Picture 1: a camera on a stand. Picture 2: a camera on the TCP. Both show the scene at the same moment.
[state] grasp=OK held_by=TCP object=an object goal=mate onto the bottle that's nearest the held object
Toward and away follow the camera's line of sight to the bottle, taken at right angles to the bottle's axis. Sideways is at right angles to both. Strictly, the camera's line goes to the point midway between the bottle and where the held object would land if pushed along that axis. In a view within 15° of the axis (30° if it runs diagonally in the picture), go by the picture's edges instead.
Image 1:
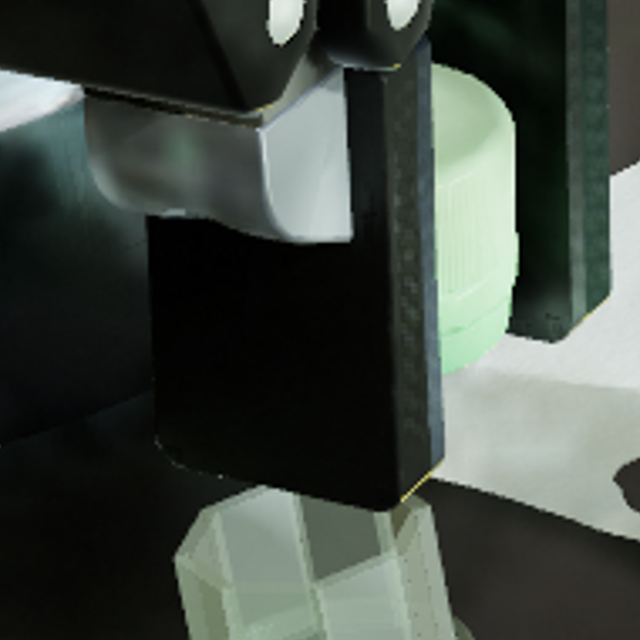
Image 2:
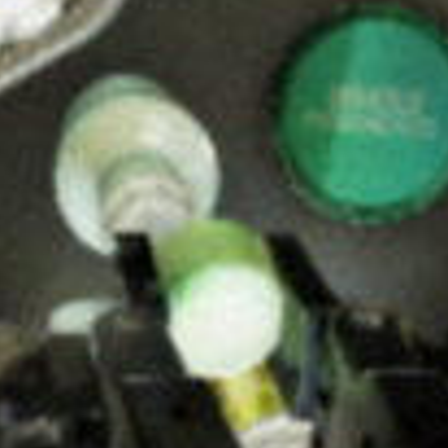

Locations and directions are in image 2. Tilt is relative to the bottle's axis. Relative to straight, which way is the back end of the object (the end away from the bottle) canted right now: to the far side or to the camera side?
Far side
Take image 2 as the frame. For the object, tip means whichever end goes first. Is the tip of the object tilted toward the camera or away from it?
toward
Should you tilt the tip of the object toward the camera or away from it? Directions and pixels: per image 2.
away
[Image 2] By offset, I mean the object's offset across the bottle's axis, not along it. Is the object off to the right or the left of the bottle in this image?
The right
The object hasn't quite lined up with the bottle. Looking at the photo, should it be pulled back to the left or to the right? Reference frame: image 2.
It should be pulled back to the left.
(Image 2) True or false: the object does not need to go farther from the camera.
True
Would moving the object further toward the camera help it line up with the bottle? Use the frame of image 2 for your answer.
Yes
